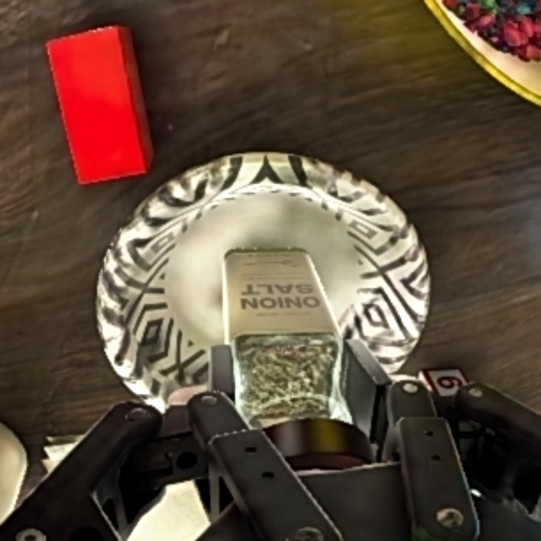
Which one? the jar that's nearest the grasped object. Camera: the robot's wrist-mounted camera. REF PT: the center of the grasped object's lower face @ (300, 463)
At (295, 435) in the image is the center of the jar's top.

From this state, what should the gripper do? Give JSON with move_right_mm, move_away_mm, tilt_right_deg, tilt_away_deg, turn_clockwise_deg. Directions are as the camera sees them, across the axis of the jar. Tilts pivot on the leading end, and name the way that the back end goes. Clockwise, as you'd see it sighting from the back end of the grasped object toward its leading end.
{"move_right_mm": -0.2, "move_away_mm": 3.1, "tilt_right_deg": 2, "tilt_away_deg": -4, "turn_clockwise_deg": 0}
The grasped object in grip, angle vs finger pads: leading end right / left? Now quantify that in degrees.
Unclear from this view: somewhere between 19 degrees left and 28 degrees right. I'd look again from closer, or from another side.
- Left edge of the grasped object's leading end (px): (229, 474)
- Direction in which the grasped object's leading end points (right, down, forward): [0.01, -0.56, 0.83]
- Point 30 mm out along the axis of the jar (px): (308, 510)
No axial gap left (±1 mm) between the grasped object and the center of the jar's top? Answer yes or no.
No
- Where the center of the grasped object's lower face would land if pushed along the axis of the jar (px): (294, 429)
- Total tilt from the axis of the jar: 4 degrees
